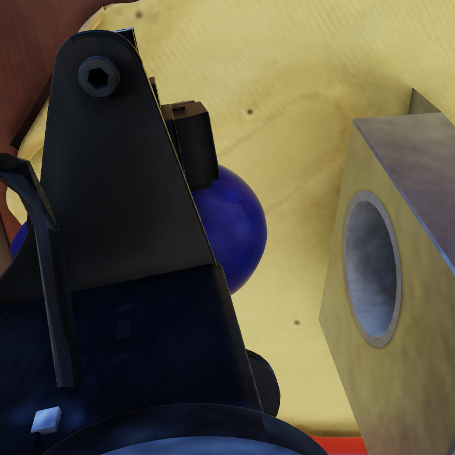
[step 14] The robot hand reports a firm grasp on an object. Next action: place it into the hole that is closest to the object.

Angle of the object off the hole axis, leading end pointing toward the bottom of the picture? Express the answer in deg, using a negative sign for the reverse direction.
-1
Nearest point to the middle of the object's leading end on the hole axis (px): [261, 281]
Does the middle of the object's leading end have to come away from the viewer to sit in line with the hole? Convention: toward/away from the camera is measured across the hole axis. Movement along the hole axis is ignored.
Yes
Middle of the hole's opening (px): [368, 269]
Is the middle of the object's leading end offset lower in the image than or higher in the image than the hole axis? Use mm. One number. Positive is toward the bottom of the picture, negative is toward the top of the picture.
-15
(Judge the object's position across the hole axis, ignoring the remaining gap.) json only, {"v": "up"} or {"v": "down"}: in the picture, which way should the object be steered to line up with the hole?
{"v": "down"}
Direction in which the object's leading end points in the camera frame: [0.99, -0.11, 0.13]
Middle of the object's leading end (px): [265, 225]
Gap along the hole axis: 32 mm
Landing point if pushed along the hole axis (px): [382, 214]
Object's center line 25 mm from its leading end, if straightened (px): [167, 235]
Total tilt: 1 degree
